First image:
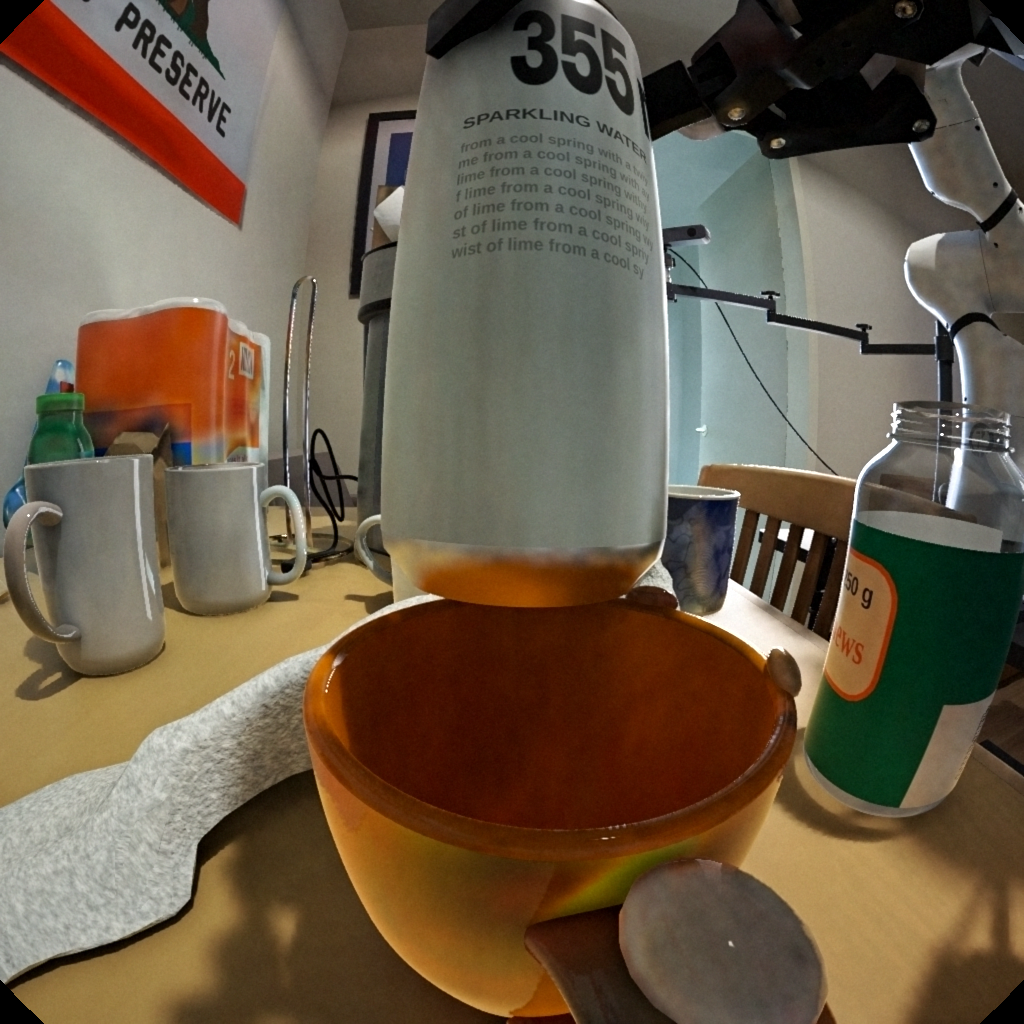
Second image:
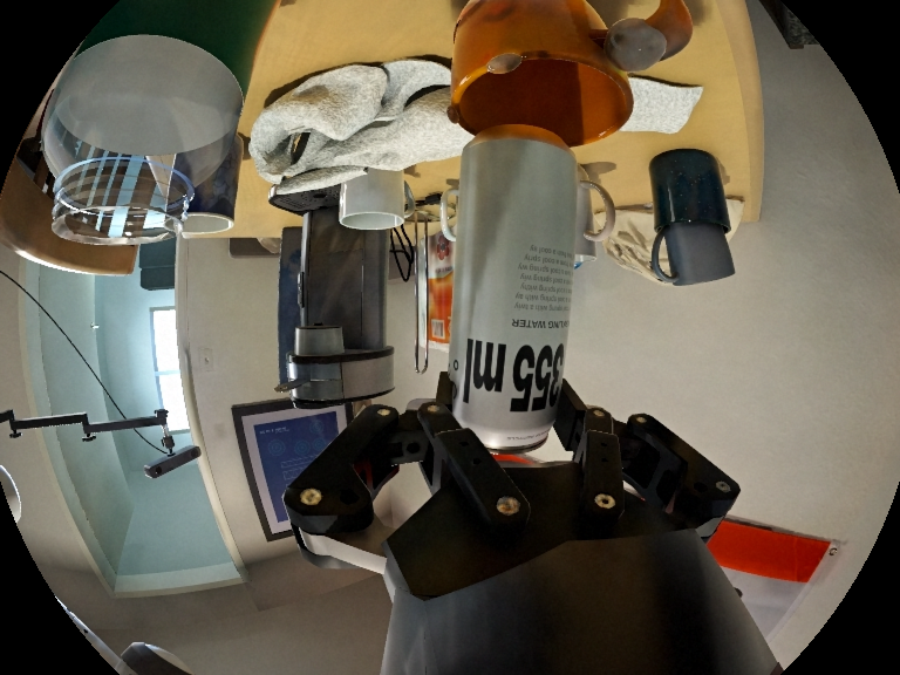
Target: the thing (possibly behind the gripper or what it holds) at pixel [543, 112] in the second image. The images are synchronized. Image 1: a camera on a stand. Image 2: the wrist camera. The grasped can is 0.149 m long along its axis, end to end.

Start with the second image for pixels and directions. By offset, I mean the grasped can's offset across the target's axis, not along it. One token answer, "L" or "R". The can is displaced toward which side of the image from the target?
L
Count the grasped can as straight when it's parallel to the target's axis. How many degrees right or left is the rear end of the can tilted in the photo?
5° left.
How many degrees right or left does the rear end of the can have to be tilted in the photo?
5° right.
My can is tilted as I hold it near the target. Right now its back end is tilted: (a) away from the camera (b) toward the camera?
a
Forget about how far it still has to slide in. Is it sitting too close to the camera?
No
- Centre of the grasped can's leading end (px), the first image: [521, 582]
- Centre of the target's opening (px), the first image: [554, 665]
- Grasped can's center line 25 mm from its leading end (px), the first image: [525, 462]
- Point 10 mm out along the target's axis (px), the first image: [557, 613]
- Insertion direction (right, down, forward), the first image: [-0.02, 0.99, 0.16]
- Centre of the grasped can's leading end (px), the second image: [519, 143]
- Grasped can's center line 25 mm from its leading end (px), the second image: [518, 188]
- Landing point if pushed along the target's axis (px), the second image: [517, 128]
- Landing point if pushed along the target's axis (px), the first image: [520, 623]
